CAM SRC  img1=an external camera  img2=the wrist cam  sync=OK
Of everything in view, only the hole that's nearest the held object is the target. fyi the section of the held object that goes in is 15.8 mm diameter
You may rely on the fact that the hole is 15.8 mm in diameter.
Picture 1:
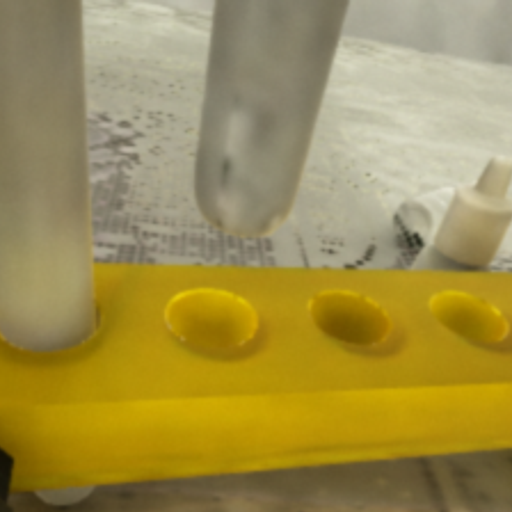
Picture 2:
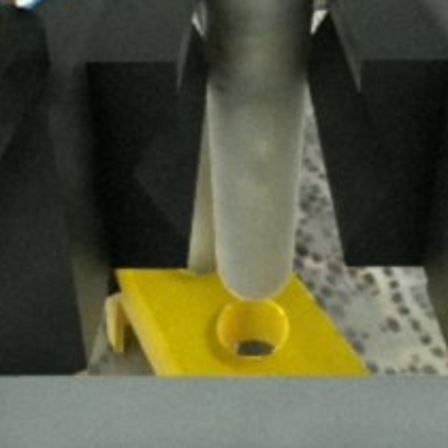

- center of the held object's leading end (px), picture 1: [239, 221]
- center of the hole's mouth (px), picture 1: [212, 316]
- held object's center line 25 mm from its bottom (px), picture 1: [272, 50]
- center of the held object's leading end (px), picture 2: [254, 279]
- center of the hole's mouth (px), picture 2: [252, 326]
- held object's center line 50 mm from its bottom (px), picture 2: [256, 96]
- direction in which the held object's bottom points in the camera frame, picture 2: [0.00, 0.74, 0.67]
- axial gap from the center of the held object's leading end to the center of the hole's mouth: 20 mm
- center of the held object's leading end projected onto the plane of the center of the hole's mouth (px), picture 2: [255, 333]
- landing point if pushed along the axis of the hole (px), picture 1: [224, 317]

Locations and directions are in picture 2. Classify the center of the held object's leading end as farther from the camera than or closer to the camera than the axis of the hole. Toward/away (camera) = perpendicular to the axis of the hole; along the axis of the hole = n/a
closer

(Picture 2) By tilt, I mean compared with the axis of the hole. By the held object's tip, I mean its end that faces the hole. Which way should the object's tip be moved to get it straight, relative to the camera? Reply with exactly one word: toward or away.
toward

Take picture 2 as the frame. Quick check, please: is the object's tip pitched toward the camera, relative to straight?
No

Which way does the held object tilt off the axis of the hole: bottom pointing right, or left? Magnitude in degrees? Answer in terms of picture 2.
left, 1.0 degrees

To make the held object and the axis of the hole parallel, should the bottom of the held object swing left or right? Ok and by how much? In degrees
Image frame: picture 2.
right, 1.0 degrees

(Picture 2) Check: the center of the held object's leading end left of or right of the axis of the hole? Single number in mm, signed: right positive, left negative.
1
